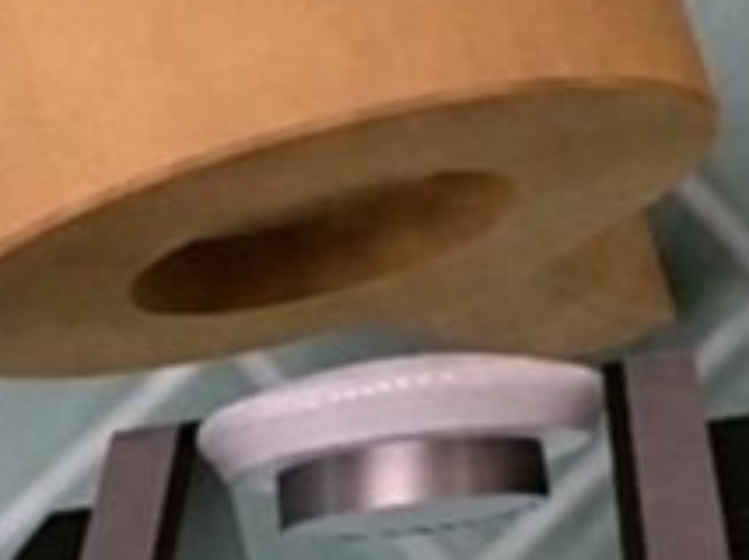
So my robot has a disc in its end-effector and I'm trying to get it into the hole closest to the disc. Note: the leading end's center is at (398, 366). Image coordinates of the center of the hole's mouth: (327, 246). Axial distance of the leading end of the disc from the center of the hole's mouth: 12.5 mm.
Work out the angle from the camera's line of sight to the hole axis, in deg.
76 degrees

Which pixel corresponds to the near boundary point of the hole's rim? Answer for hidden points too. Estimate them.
(312, 195)

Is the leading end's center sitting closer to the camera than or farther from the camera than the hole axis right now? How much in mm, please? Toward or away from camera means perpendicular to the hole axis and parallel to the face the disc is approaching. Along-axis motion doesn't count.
closer, 10.8 mm

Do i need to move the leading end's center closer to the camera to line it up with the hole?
no

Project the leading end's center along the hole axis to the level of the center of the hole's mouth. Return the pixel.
(354, 202)

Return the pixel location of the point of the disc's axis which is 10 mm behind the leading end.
(414, 507)

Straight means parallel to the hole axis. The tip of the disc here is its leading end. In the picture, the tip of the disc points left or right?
right

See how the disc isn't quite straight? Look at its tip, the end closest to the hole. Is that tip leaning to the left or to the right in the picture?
Right

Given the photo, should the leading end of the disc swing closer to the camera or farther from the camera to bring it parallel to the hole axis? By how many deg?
farther, 1 degree
